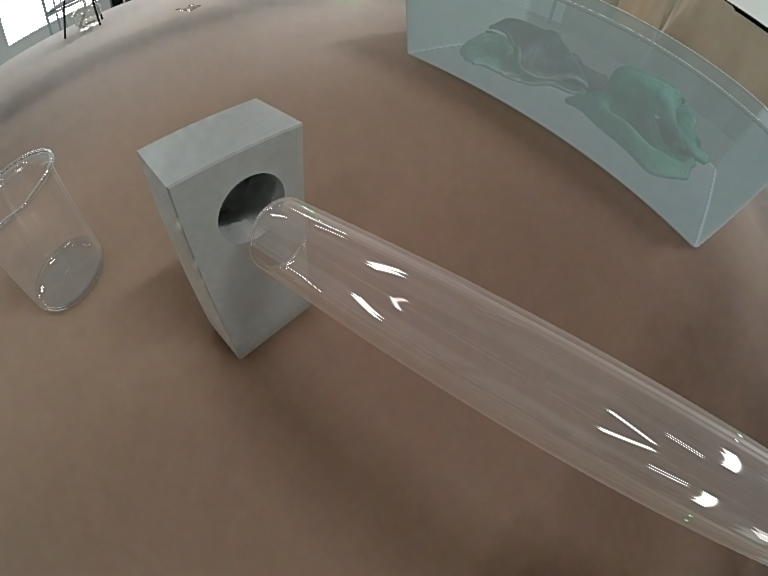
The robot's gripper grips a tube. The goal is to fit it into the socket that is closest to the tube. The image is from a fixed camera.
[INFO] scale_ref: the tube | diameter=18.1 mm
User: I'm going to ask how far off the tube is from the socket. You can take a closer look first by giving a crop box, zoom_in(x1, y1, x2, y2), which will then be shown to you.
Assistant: zoom_in(70, 30, 540, 500)
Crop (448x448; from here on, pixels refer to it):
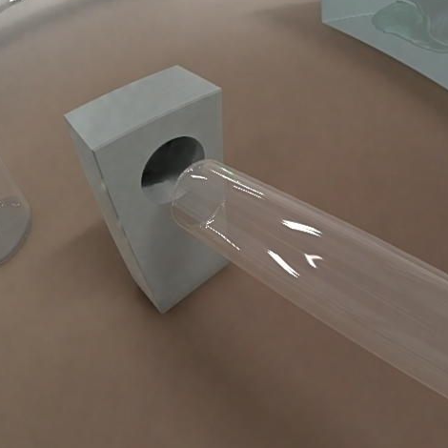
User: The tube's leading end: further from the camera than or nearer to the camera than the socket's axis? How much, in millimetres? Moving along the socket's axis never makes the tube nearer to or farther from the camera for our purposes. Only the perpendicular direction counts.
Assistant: further, 3.1 mm
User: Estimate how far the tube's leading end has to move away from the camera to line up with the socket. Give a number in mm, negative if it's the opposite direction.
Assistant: -3.1
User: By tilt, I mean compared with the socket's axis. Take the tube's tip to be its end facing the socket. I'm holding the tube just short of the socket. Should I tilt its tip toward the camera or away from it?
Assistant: Toward the camera.
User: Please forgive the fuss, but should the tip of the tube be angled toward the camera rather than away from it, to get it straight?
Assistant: Yes
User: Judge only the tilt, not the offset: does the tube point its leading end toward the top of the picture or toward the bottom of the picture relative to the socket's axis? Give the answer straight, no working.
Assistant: down
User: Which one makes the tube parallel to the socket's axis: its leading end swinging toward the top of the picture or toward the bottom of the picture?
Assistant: up
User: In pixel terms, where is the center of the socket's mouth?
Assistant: (174, 171)
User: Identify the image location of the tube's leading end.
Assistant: (200, 194)
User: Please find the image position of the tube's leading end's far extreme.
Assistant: (219, 209)
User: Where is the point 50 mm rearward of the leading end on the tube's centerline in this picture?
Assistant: (386, 300)
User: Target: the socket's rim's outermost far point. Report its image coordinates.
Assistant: (191, 186)
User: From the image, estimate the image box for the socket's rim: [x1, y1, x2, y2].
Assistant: [141, 136, 204, 203]
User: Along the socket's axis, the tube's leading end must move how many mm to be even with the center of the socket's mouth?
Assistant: 8.8 mm
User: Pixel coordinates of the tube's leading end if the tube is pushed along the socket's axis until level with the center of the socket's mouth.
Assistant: (180, 176)
